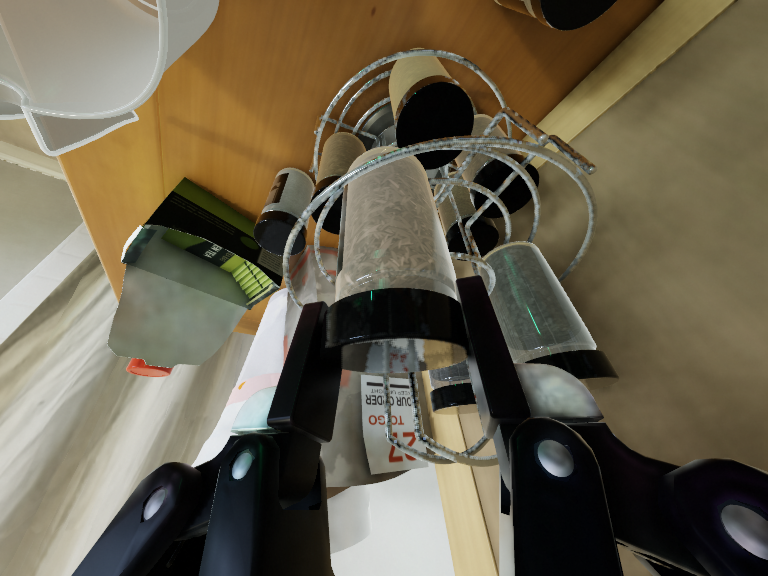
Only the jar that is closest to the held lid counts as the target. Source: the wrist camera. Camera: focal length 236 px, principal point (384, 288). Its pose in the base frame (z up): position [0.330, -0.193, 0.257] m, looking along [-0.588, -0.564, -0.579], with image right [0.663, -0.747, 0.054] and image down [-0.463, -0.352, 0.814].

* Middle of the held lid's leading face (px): (393, 320)
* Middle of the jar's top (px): (397, 311)
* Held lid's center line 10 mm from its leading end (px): (395, 351)
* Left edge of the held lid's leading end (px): (326, 324)
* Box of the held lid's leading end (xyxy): [323, 287, 464, 341]
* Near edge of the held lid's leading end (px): (389, 287)
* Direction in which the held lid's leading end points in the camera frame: [-0.02, -0.87, 0.49]
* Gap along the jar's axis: 3.5 mm
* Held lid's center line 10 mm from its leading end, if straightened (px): (396, 350)
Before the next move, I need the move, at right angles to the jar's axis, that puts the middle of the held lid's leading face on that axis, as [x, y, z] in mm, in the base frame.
[1.3, -1.1, 0.0]
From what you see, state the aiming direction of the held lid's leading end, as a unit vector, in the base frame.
[0.10, 0.04, -0.99]
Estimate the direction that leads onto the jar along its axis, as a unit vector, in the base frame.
[0.00, 0.00, -1.00]
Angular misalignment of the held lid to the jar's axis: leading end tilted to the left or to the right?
Right
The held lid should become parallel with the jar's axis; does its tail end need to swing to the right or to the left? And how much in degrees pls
2° right
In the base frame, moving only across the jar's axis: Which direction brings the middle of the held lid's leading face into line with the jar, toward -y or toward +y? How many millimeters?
1.1 mm -y
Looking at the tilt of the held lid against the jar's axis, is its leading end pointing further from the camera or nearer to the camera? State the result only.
Nearer
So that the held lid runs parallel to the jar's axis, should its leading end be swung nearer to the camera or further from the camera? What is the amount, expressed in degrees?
6° further
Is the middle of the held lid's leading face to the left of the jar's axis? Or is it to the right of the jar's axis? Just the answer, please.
Left
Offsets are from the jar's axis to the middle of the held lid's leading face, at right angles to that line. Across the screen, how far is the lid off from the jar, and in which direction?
1.7 mm to the left
